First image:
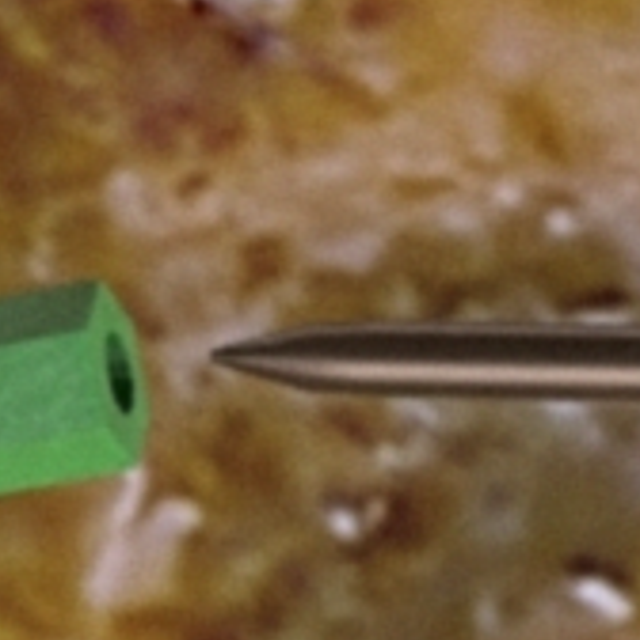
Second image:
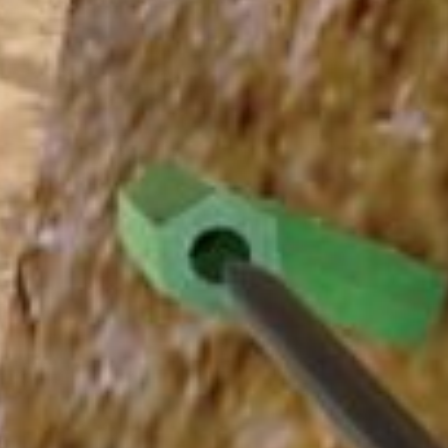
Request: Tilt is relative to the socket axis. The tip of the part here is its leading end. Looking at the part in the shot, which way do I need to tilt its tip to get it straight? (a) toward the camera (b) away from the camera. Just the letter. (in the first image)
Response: b
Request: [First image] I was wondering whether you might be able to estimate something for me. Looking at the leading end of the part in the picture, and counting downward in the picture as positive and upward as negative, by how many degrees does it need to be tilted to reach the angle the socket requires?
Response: +12°
